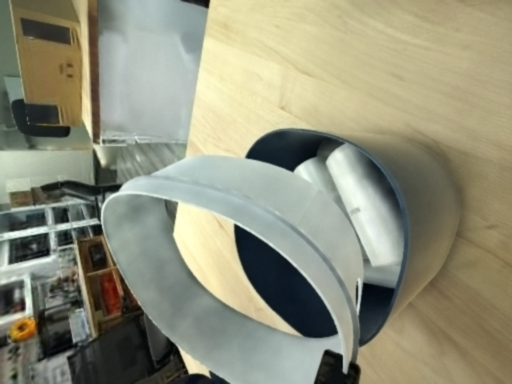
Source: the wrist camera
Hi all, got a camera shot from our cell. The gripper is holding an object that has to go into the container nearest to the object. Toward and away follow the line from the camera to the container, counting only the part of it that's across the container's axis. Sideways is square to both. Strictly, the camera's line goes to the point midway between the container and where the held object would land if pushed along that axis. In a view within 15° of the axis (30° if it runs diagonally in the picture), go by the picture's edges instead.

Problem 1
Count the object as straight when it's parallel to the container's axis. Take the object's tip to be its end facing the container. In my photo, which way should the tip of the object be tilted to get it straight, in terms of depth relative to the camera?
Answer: Toward the camera
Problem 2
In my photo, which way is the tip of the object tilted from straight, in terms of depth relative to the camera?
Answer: Away from the camera
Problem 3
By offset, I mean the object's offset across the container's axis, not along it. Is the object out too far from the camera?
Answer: Yes
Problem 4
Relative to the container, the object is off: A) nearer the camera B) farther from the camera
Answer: B
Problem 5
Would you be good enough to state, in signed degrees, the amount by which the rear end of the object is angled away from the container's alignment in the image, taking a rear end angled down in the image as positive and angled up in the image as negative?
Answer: +26.8°
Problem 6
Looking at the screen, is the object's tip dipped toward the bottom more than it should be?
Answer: No
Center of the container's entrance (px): [293, 234]
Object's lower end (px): [248, 256]
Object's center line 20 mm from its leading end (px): [229, 280]
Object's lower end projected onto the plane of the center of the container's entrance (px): [288, 242]
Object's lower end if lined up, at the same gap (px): [253, 246]
